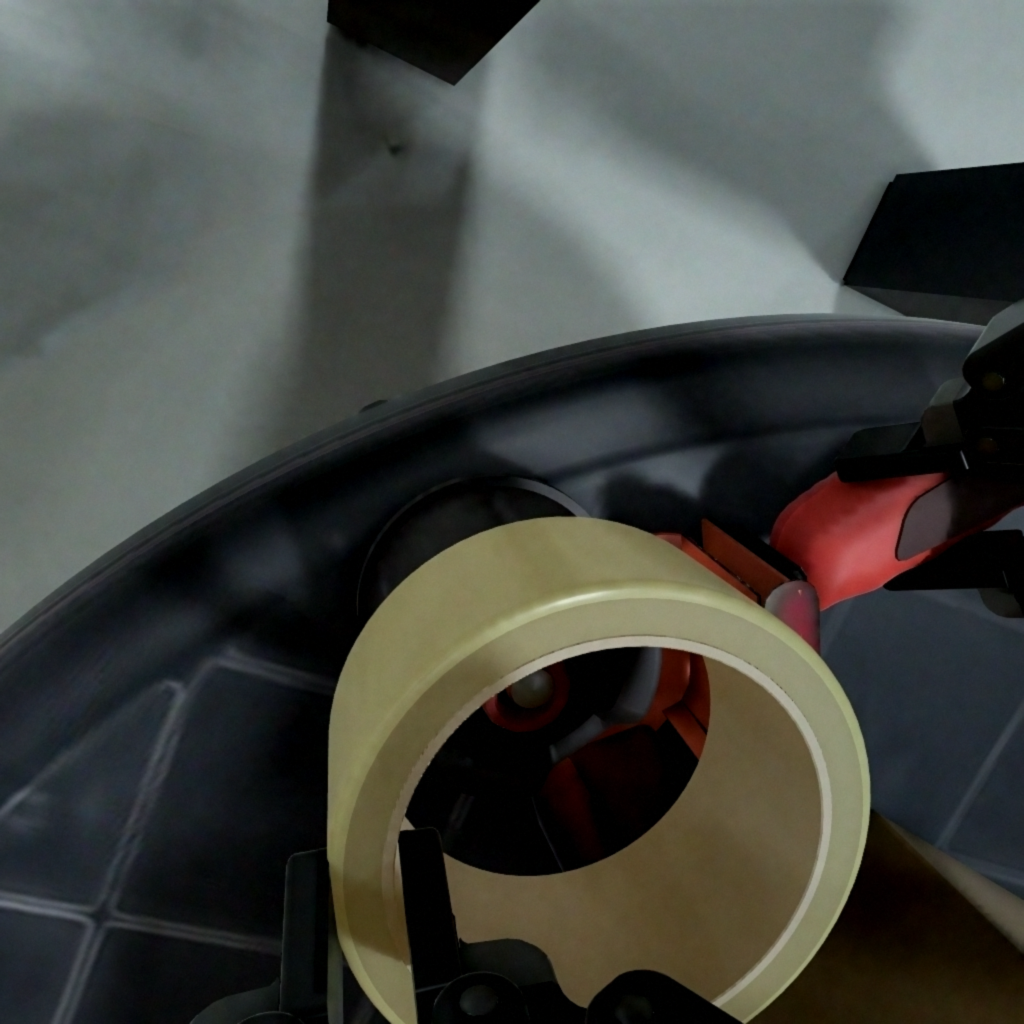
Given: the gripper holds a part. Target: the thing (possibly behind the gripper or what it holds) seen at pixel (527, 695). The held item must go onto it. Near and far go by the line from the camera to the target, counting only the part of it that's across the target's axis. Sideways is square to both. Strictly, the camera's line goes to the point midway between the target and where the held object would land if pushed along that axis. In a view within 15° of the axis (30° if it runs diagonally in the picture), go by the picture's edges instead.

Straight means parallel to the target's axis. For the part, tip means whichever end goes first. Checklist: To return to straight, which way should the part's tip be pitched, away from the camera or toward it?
The tip should be pitched 5° toward the camera.
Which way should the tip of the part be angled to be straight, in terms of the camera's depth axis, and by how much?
Toward the camera, 5°
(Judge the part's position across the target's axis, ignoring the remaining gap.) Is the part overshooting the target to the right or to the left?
right
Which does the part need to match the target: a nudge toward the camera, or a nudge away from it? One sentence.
It needs a nudge away from the camera.
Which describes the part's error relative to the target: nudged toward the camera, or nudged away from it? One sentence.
It's nudged toward the camera.
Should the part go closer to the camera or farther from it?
Farther
